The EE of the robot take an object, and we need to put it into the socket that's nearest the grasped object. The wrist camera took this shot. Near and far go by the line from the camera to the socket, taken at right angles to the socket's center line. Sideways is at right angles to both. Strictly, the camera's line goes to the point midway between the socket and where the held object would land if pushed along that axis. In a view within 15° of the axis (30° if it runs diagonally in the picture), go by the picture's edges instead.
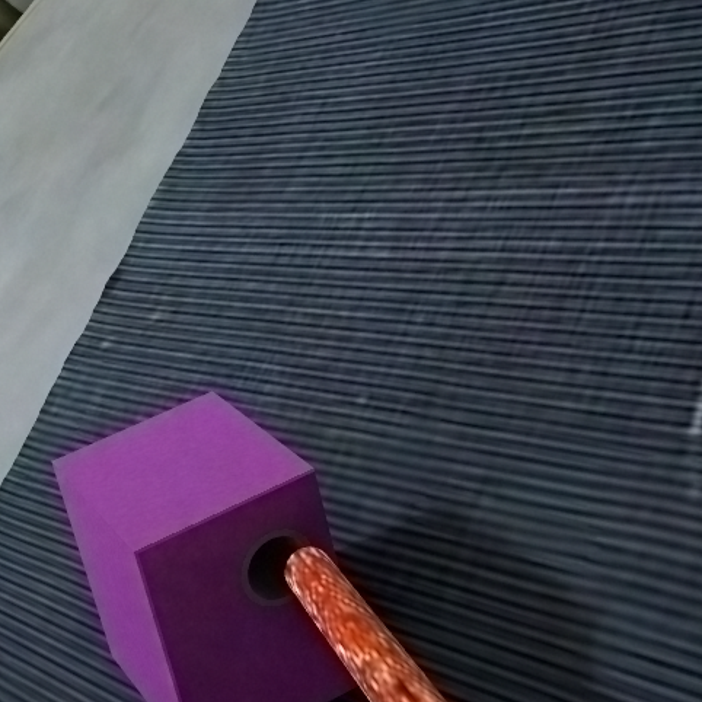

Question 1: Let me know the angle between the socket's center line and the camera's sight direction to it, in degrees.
37.3°
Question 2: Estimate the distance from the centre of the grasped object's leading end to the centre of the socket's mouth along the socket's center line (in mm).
10.7 mm
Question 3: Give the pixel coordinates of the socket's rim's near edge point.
[257, 549]
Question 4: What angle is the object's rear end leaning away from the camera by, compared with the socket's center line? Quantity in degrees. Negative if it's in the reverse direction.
-14.9
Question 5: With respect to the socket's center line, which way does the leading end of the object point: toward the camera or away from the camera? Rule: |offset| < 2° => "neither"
Away
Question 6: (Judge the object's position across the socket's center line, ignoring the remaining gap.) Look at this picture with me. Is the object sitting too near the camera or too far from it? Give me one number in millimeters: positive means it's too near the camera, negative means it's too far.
+3.1 mm
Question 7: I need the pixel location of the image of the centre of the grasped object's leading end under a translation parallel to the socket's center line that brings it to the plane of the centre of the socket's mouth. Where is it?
[280, 545]
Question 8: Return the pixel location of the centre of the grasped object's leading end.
[307, 569]
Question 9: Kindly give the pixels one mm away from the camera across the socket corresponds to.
4.4
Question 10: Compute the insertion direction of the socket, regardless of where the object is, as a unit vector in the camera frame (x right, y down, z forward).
[-0.39, -0.20, 0.90]
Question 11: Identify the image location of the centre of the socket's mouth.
[278, 568]
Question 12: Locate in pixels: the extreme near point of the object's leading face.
[290, 553]
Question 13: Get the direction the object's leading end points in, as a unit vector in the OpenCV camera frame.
[-0.16, -0.09, 0.98]
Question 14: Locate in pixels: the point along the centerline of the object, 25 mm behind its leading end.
[346, 620]
